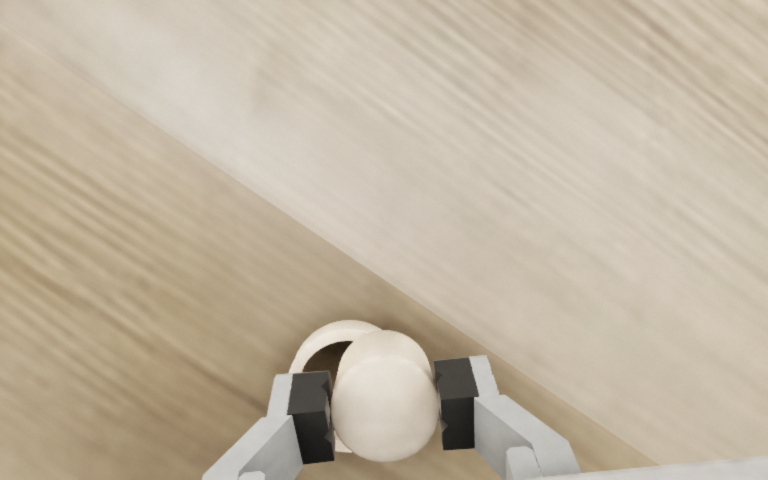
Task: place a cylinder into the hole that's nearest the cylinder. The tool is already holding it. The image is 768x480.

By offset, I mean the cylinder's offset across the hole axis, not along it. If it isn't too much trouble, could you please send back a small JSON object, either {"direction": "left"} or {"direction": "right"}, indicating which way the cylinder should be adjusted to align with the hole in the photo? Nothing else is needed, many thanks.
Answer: {"direction": "left"}

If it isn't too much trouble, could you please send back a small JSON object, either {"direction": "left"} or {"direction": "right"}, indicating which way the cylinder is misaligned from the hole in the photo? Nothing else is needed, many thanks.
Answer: {"direction": "right"}

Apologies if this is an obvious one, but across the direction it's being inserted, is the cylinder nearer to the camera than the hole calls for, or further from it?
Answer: nearer

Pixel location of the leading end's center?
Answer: [384, 374]

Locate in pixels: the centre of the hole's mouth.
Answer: [347, 391]

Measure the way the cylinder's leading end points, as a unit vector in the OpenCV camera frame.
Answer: [-0.01, -0.08, 1.00]

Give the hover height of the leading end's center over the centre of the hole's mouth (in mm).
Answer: 3.0 mm

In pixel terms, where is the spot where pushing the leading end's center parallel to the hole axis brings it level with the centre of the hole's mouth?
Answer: [384, 371]

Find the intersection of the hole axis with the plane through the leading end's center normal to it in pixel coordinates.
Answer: [347, 394]

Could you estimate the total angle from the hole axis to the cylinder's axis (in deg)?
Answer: 1°
